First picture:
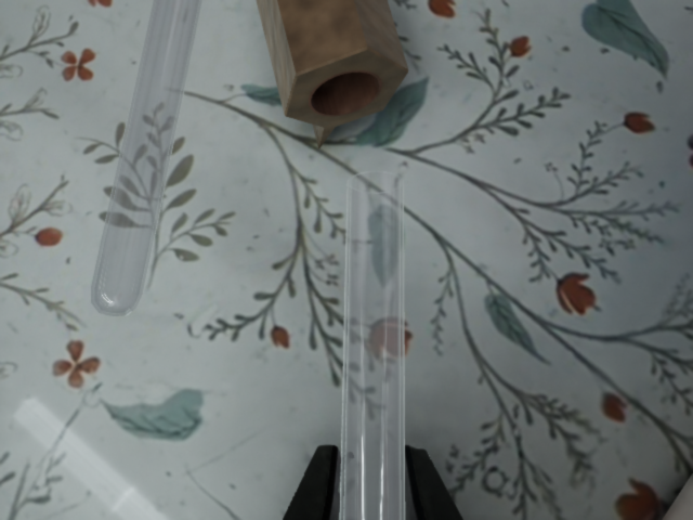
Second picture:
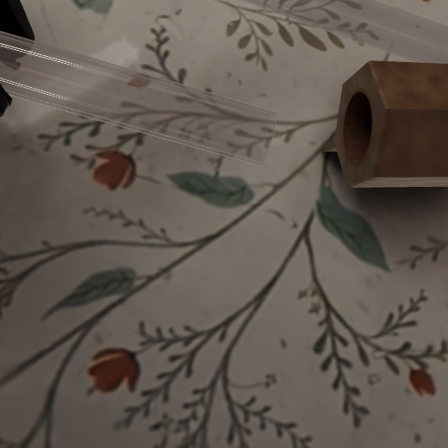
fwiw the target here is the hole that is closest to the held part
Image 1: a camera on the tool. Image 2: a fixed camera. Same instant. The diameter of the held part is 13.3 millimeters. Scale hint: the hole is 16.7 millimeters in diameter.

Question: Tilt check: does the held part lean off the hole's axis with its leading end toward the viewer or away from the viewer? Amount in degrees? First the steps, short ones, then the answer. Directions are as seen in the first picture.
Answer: If it were straight, the held part would be seen about 72° from end-on
It's seen about 67° from end-on
Its back end leans 72 - 67 = 5° toward the viewer, so its leading end points away from the viewer
=> away, 5 deg
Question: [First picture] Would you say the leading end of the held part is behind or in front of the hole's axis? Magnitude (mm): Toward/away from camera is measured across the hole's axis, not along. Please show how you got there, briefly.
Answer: The first picture: leading end at x=375, y=182, hole at x=345, y=95
The second picture: leading end at x=268, y=139, hole at x=356, y=127
Let g be the gap along the axis, d the offset away from the first picture's camera, and s the offset to the right in the first picture
s ≈ 1.3 mm
In the first picture it looks 20.6 mm out along the axis: 0.86 g + 0.51 d = 20.6
In the second picture it looks 3.1 mm across the axis (down is positive): 0.66 d + 0.75 s = 3.1
Solving: g = 22.0 mm, d = 3.2 mm
=> behind, 3.2 mm
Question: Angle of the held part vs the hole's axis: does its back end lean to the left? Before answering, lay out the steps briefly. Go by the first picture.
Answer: Leading end at x=375, y=182
50 mm back along its center line: x=373, y=404
If it were straight, that would be at x=434, y=395
The difference has a component of 59.9 px to the left
At about 4.67 px/mm, that's 59.9 / 4.67 = 12.8 mm
Its back end leans asin(12.8 / 50) = 15° that way, so its leading end points to the right
=> yes
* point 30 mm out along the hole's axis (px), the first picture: x=377, y=212
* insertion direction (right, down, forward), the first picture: [-0.25, -0.96, 0.16]
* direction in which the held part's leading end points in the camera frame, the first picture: [0.02, -0.97, 0.22]
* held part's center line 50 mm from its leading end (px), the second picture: x=57, y=78
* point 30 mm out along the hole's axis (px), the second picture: x=236, y=125
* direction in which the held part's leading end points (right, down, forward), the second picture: [0.96, 0.24, 0.16]
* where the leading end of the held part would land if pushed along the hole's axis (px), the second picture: x=353, y=140
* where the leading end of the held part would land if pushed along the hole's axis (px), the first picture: x=352, y=100
